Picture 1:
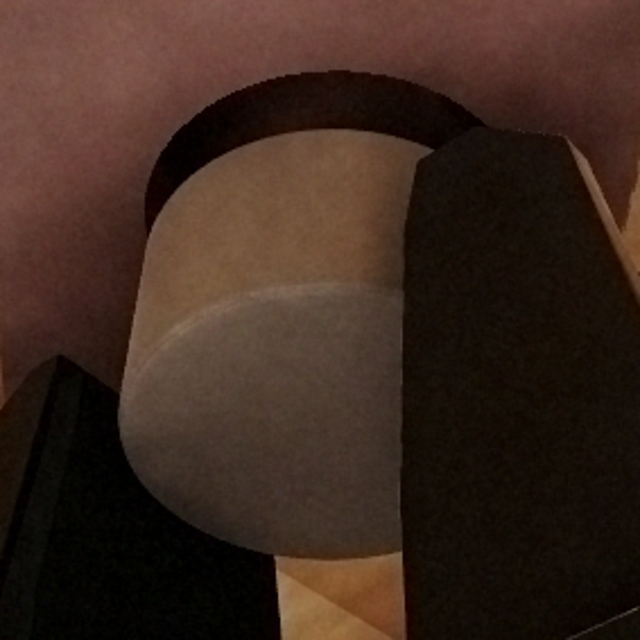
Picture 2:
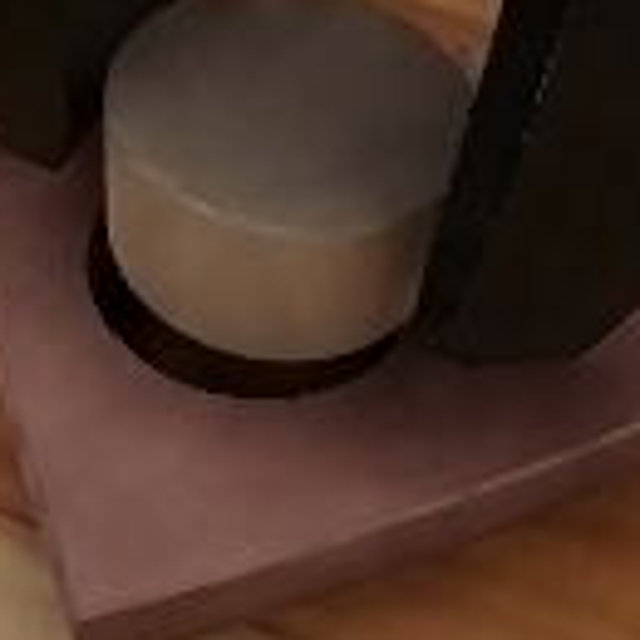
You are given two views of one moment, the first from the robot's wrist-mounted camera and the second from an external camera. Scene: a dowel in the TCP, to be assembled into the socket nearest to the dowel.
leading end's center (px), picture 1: (334, 268)
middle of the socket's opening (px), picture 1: (334, 217)
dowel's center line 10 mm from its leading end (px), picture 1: (332, 379)
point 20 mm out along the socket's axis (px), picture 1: (335, 450)
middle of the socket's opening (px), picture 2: (253, 258)
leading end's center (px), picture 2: (275, 224)
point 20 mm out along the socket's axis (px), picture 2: (280, 66)
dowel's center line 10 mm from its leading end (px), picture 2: (290, 134)
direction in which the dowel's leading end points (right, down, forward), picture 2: [0.00, 0.66, 0.75]
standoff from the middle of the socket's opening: 3.4 mm
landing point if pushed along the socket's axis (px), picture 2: (271, 252)
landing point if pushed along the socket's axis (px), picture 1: (334, 233)
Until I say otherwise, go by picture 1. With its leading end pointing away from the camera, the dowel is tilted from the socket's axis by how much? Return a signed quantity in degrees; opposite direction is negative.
0.7
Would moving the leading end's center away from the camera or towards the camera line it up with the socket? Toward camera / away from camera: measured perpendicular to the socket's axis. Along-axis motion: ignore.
towards
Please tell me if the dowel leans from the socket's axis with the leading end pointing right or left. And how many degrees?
right, 1.2°
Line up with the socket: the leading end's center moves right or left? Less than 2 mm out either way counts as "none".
none
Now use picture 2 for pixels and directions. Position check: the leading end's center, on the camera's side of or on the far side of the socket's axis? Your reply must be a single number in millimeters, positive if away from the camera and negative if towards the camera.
0.9
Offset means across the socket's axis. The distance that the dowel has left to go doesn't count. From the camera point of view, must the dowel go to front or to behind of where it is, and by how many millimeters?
To front, 0.9 mm
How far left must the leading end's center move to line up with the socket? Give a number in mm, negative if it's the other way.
1.3
